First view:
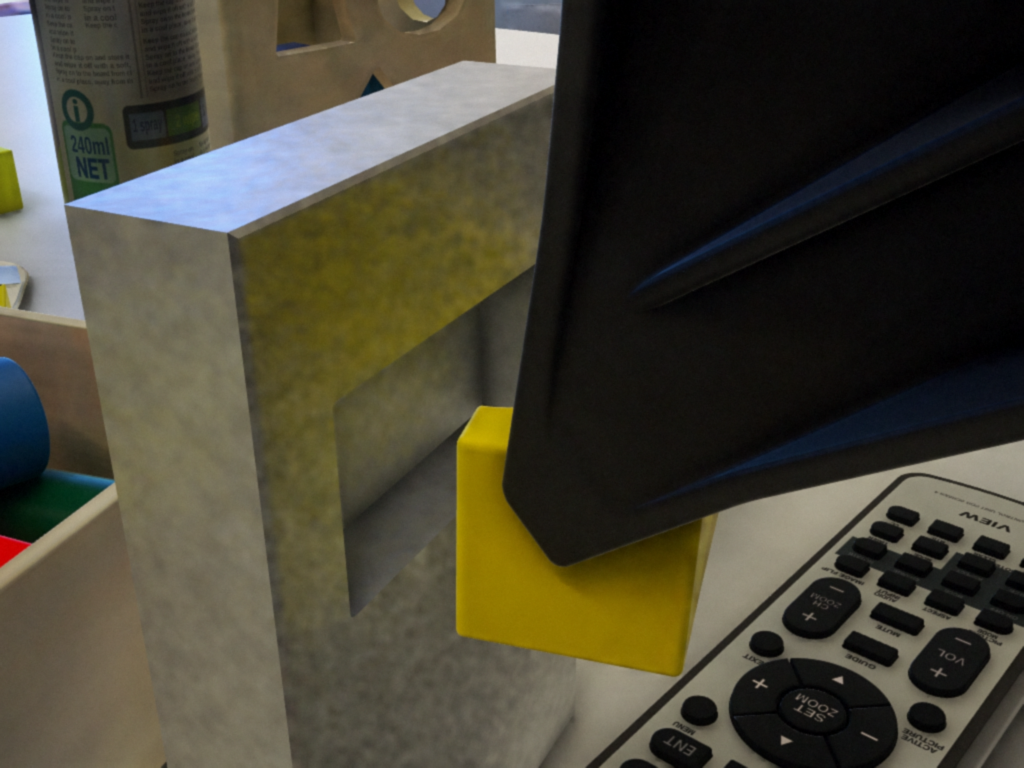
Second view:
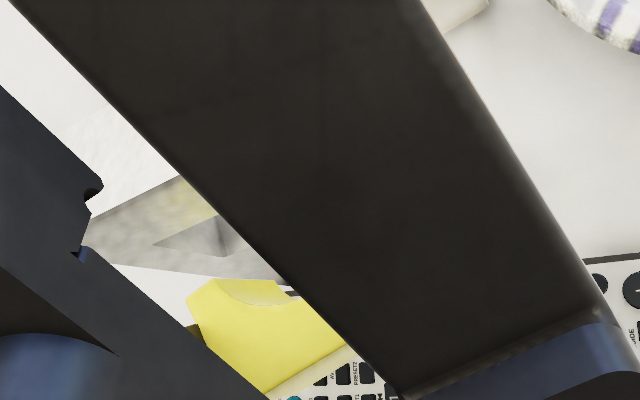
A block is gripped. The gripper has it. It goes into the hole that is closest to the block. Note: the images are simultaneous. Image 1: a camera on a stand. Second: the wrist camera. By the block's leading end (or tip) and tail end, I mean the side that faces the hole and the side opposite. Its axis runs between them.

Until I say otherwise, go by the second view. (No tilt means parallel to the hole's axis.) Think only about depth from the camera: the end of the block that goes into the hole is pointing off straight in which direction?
Away from the camera
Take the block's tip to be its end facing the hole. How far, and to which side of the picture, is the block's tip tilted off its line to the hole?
11° to the left
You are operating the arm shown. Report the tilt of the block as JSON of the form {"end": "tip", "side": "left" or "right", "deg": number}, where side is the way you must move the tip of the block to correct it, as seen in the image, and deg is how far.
{"end": "tip", "side": "right", "deg": 11}
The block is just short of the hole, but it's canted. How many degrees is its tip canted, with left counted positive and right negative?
+11°
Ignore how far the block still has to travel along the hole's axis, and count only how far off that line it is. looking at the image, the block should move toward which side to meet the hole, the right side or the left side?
the left side
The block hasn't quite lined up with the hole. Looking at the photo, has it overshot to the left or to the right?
It has overshot to the right.
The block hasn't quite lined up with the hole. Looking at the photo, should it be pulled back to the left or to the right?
It should be pulled back to the left.
